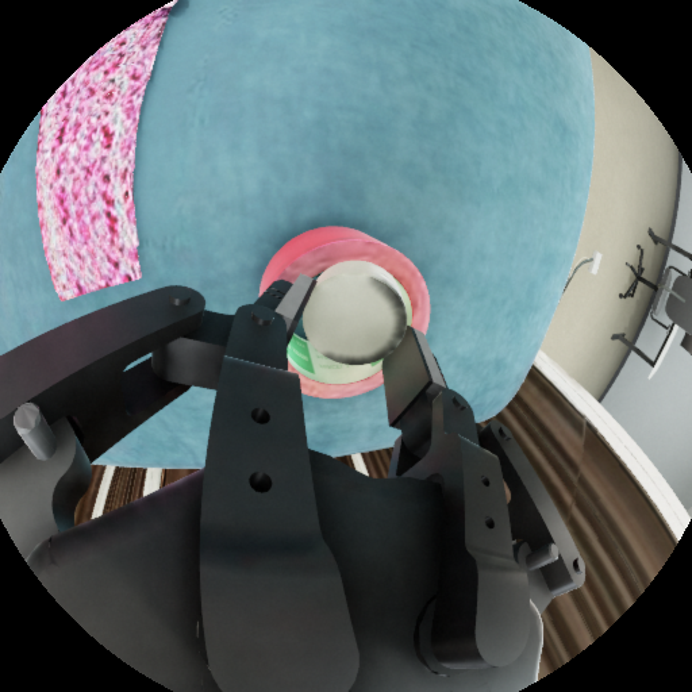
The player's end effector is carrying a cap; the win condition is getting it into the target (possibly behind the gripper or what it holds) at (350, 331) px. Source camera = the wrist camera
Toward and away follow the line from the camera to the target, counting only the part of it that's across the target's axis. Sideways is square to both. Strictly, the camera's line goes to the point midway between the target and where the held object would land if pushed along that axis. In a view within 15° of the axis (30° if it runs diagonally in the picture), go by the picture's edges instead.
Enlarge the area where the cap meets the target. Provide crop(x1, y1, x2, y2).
crop(130, 0, 540, 410)
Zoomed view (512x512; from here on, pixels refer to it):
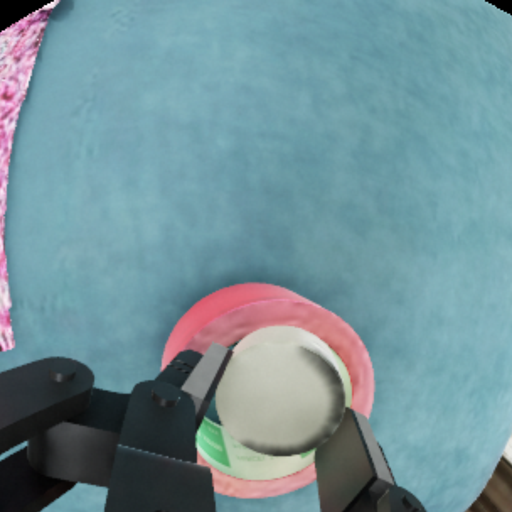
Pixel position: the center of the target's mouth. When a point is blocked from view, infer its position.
(275, 414)
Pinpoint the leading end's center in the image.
(281, 380)
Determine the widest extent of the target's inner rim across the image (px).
171 px
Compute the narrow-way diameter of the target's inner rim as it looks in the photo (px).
143 px
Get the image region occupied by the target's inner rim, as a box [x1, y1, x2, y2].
[187, 330, 352, 481]
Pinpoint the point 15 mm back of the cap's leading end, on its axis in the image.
(280, 400)
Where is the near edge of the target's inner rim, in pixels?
(230, 345)
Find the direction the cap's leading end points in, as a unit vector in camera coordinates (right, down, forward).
[0.06, -0.56, 0.83]
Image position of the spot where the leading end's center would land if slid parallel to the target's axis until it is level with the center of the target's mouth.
(268, 362)
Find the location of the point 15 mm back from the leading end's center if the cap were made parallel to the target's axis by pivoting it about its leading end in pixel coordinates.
(295, 399)
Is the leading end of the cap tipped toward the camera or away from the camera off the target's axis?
away
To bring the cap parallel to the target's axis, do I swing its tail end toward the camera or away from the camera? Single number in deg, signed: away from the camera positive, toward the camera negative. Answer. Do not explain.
9
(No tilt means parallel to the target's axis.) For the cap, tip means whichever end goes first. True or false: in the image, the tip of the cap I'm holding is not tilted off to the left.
True
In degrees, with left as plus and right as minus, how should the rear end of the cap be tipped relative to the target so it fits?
-16°
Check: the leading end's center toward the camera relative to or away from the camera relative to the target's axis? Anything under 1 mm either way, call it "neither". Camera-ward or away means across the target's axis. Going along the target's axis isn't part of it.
toward
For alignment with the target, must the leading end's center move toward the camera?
no
